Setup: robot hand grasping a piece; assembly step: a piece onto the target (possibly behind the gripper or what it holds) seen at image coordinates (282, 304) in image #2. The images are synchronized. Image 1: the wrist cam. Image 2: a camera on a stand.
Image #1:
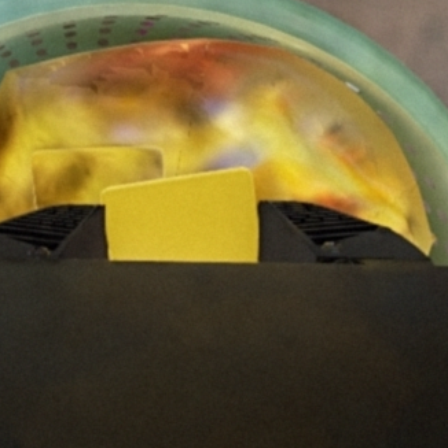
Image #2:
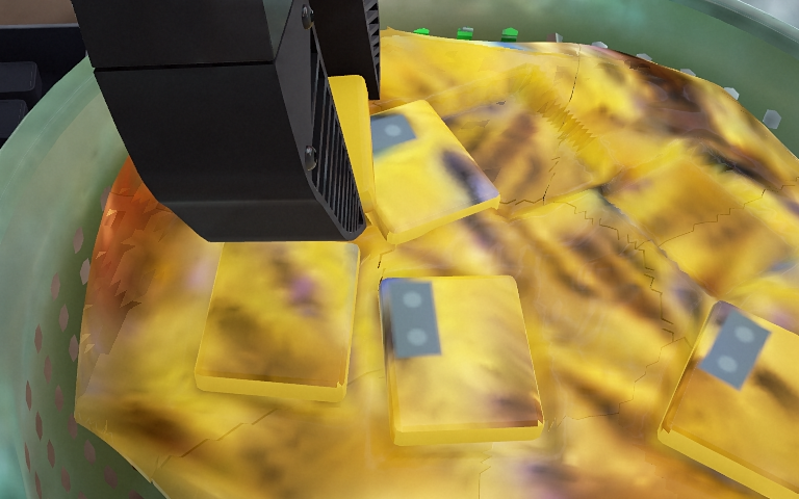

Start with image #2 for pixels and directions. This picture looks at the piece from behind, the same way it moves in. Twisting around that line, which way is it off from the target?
Counterclockwise.
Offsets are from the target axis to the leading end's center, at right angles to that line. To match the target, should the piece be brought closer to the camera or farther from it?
Closer
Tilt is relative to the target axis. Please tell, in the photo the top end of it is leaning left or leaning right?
left
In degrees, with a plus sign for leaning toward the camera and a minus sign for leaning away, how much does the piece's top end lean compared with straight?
-2°
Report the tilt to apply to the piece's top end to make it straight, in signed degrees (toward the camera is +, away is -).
+2°
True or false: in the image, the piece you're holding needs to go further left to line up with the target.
True
